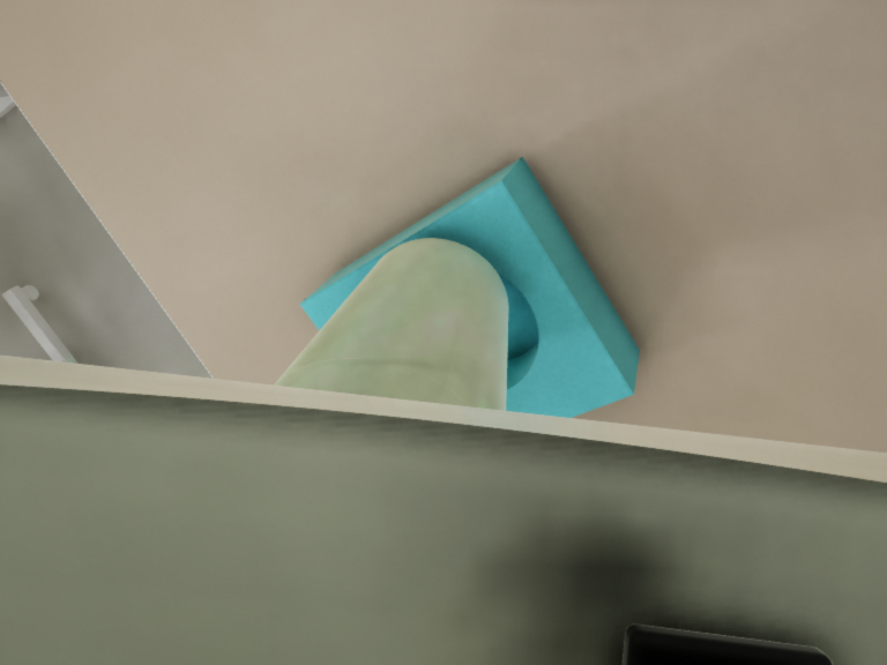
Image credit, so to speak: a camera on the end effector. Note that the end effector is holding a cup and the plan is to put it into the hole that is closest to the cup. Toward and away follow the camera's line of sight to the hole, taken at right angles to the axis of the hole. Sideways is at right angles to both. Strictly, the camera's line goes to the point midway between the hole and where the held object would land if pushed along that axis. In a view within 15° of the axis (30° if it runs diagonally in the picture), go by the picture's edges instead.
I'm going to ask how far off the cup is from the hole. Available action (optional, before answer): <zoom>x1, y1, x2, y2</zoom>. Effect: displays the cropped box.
<zoom>200, 60, 590, 450</zoom>
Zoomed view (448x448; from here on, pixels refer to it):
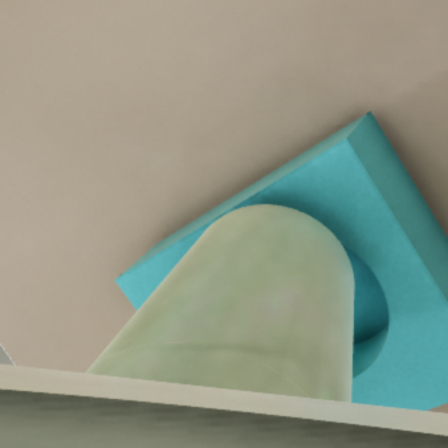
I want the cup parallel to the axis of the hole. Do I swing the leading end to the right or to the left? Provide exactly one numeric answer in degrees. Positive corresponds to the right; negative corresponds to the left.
8
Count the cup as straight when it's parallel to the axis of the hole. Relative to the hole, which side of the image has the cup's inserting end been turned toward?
Left
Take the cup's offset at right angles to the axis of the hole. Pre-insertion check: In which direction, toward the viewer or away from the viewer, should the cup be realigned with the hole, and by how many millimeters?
Away from the viewer, 11.9 mm
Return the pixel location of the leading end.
[272, 279]
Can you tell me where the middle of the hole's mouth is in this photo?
[302, 312]
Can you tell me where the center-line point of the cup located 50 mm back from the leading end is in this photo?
[246, 347]
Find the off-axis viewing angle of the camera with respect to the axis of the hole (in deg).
32°
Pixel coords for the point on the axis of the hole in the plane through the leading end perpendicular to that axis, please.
[294, 325]
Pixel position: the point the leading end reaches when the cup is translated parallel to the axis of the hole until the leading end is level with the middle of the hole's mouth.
[281, 267]
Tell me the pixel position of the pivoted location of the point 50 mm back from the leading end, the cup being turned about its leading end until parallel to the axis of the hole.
[225, 341]
